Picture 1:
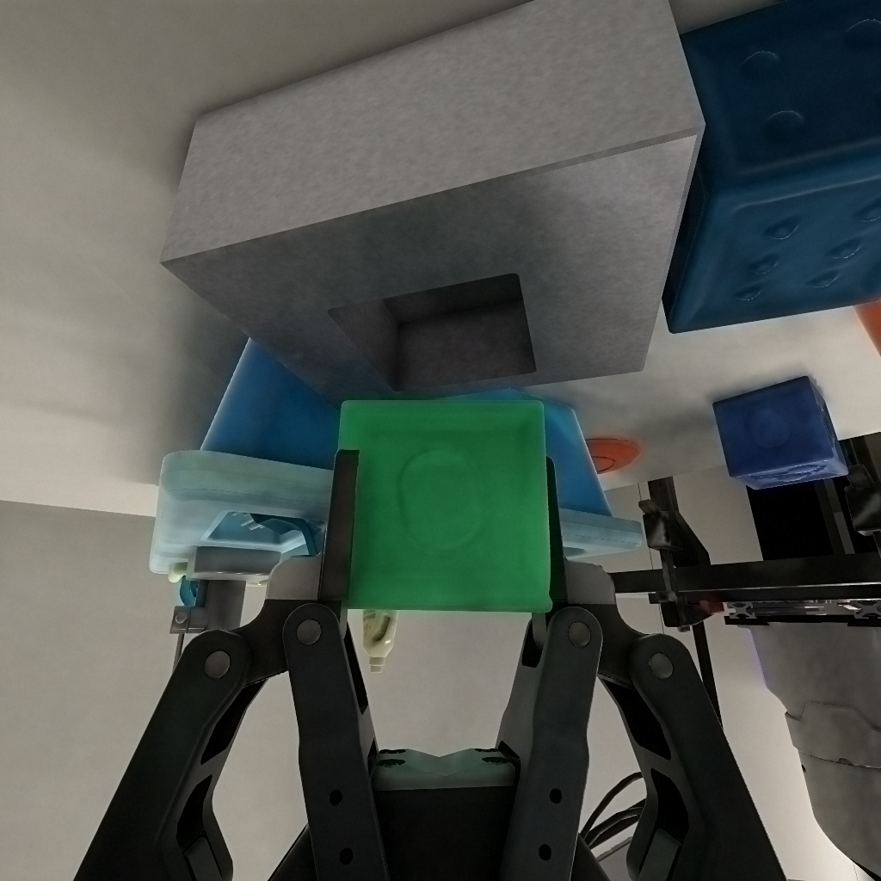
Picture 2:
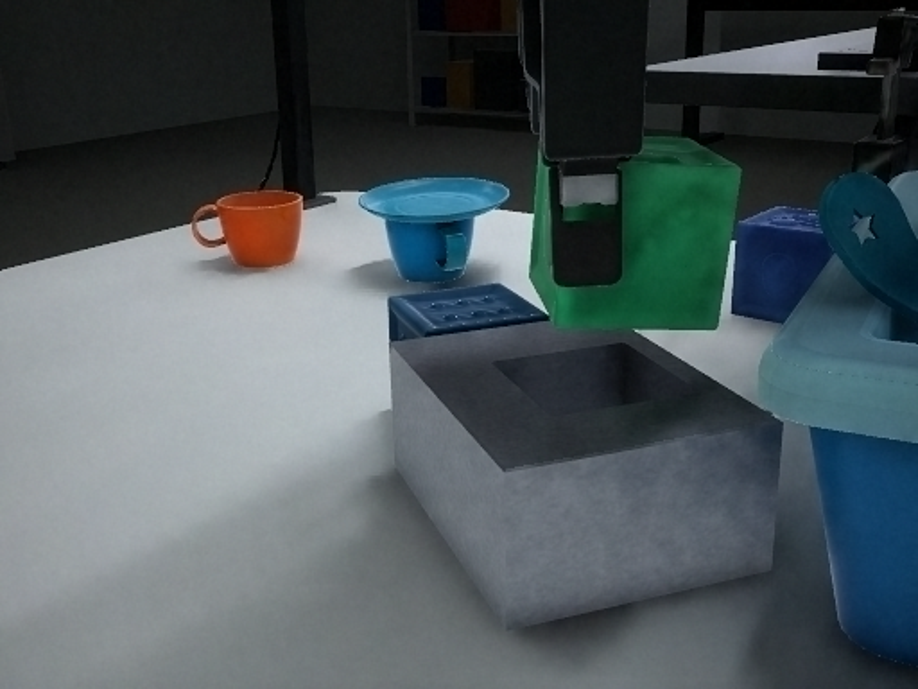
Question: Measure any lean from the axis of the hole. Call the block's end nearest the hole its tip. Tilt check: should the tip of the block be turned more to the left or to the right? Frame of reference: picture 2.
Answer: right

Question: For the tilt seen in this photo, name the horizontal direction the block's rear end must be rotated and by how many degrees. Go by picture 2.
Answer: Left, 4°

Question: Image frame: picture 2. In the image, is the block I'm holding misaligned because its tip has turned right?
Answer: No

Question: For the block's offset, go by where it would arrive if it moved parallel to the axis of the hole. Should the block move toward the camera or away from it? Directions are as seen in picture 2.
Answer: toward

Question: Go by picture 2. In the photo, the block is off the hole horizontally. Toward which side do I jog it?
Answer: The left side

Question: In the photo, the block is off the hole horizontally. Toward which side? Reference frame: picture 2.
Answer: The right side
